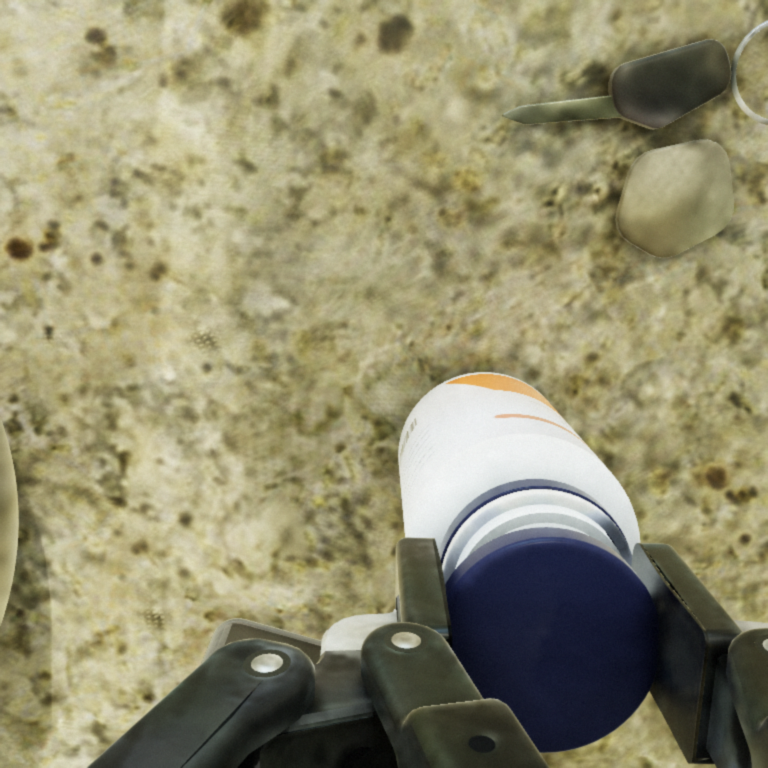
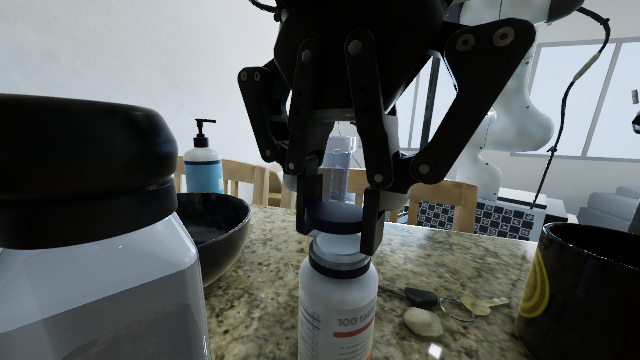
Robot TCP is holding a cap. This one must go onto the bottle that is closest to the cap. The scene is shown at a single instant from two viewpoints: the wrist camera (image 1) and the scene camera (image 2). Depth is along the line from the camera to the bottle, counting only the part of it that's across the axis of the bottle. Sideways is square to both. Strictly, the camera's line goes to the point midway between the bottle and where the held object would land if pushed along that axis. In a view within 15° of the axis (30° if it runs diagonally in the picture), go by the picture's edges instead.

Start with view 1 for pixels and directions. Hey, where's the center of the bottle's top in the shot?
x=542, y=595
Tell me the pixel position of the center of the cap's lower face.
x=541, y=632
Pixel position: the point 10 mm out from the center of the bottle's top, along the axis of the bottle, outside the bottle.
x=553, y=619
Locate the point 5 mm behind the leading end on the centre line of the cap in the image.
x=547, y=645
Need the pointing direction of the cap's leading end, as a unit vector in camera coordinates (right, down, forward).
[-0.01, -0.15, 0.99]
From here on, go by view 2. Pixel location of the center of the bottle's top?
x=340, y=240
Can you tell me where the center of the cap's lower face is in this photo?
x=336, y=220
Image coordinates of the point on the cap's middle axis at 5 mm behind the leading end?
x=337, y=212
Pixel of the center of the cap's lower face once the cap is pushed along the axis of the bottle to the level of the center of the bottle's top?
x=335, y=240
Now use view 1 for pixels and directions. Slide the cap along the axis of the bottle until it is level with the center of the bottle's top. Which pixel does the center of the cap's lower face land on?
x=529, y=600
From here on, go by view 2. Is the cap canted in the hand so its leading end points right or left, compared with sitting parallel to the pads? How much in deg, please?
0°
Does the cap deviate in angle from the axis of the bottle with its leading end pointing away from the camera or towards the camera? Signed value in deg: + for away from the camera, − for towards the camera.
-2
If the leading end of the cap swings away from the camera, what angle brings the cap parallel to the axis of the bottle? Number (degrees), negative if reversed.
2
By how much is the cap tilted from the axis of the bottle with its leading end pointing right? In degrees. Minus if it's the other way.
-1
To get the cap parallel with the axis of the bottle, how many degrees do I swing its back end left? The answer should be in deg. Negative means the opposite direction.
1
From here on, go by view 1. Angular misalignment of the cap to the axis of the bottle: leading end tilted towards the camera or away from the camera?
Away
